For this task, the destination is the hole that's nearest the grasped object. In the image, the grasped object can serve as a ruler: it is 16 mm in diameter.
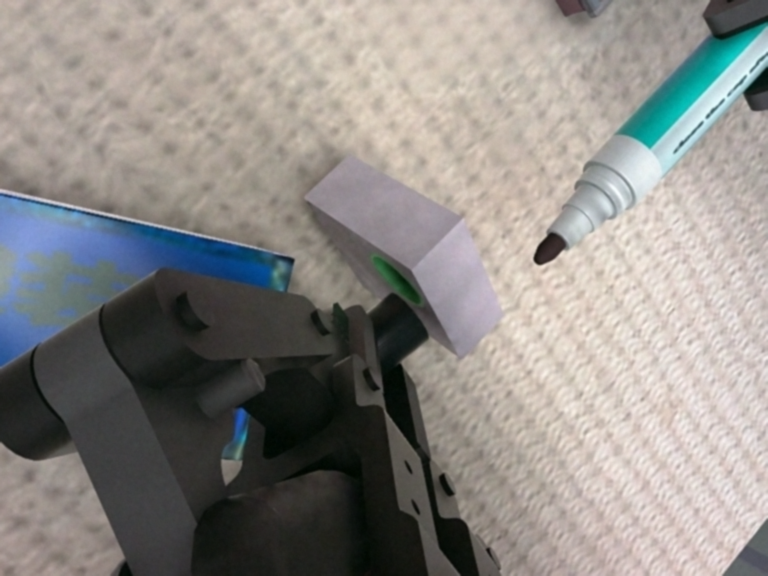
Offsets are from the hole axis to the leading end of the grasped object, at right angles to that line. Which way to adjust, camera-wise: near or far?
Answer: Near.

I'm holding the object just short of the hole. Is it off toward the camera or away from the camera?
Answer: It's off away from the camera.

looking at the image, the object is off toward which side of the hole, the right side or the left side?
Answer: the right side

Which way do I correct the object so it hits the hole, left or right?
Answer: left

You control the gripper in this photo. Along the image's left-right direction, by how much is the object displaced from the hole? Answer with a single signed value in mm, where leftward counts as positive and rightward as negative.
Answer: -9 mm

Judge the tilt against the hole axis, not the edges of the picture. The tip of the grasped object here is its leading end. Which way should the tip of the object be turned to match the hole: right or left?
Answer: Left
